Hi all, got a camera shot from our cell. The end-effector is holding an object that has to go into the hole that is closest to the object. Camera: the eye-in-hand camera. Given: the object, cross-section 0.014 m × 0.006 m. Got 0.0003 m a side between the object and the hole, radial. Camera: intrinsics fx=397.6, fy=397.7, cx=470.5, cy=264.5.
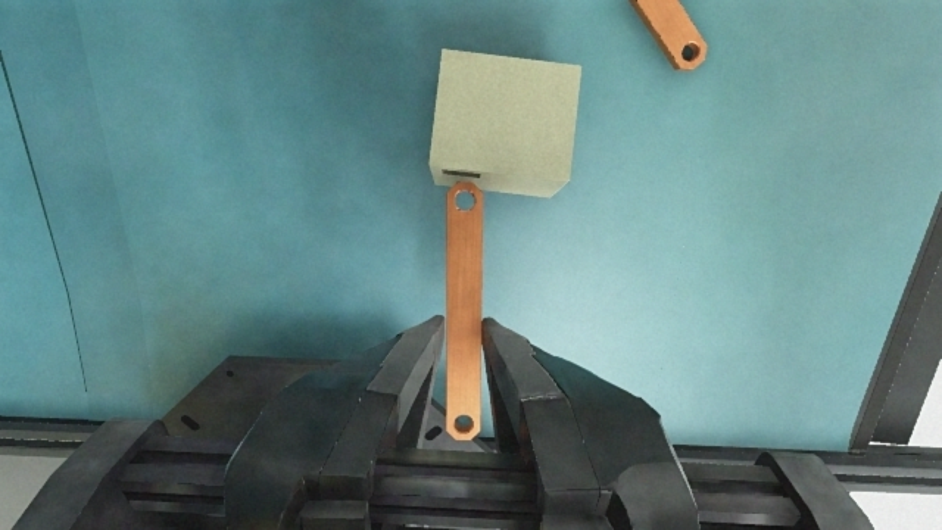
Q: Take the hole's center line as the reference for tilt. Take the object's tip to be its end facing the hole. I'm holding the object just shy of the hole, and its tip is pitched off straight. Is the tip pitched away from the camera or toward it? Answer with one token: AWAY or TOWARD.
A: TOWARD

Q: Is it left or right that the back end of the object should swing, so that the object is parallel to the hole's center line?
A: Left

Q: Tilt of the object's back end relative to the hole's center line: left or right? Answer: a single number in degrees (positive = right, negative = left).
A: 6

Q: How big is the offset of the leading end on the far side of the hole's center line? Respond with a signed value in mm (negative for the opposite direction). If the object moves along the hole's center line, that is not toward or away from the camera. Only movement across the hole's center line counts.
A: 2.8

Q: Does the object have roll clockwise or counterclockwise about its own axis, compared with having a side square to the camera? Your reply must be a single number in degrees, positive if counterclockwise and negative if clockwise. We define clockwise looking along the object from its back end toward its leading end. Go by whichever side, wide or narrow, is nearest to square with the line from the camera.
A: -1

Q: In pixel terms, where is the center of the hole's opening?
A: (461, 173)

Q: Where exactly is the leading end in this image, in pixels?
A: (464, 182)

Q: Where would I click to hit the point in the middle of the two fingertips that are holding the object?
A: (464, 316)

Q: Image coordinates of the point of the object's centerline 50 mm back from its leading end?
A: (464, 309)

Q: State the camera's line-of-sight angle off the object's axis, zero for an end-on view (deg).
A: 85 deg

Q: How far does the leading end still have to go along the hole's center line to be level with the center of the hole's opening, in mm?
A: 2.4 mm

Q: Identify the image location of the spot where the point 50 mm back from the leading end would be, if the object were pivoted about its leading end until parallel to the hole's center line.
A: (450, 311)

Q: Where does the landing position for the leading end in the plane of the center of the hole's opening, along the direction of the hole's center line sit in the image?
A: (465, 176)

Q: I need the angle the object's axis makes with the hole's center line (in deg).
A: 10 deg
